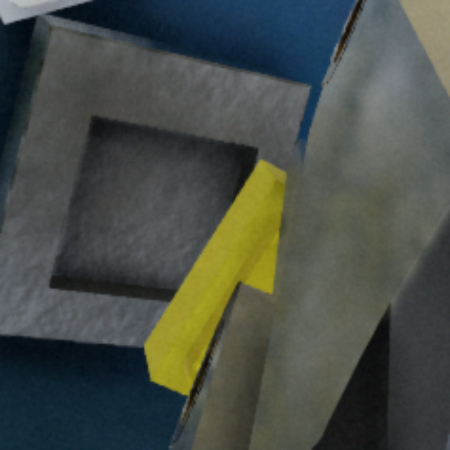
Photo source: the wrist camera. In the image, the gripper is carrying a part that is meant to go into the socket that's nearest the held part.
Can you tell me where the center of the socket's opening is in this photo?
(157, 215)

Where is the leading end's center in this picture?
(292, 295)

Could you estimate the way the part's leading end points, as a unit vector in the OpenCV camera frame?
[-0.32, -0.22, 0.92]

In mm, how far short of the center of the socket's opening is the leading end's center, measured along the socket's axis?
67.7 mm

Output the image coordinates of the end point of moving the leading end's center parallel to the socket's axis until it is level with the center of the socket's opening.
(186, 180)

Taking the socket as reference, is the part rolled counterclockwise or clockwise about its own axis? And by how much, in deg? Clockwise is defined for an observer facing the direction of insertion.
16 degrees clockwise

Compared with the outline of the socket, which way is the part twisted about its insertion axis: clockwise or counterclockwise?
It's twisted clockwise.

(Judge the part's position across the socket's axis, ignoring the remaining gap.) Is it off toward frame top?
Yes

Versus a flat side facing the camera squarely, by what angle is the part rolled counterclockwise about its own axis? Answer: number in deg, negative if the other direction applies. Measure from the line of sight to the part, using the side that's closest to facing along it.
31

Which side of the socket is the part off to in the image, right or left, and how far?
Right, 6.3 mm

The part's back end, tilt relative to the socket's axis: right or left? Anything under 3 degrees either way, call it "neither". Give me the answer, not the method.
Left

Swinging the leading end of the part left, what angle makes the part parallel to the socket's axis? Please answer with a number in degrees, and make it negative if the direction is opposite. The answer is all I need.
5

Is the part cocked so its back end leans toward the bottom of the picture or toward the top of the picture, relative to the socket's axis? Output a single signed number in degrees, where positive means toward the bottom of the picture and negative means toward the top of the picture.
4
